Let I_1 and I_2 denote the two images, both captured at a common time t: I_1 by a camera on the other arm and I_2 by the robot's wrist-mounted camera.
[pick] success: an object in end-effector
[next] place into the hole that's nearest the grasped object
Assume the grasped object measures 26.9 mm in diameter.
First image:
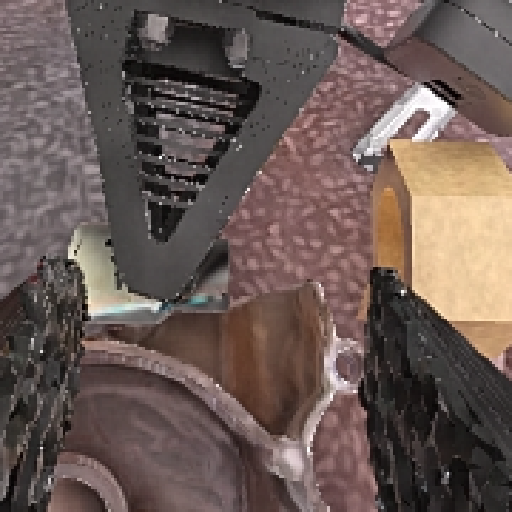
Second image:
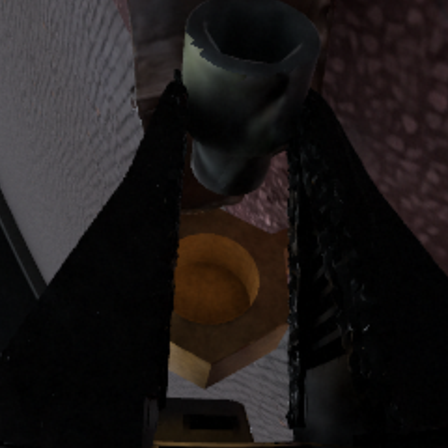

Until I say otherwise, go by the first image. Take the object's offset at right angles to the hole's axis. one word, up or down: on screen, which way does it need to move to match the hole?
up
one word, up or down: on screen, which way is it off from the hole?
down
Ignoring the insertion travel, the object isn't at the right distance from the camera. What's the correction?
Bring it closer to the camera.
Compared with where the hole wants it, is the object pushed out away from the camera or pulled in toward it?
Pushed out
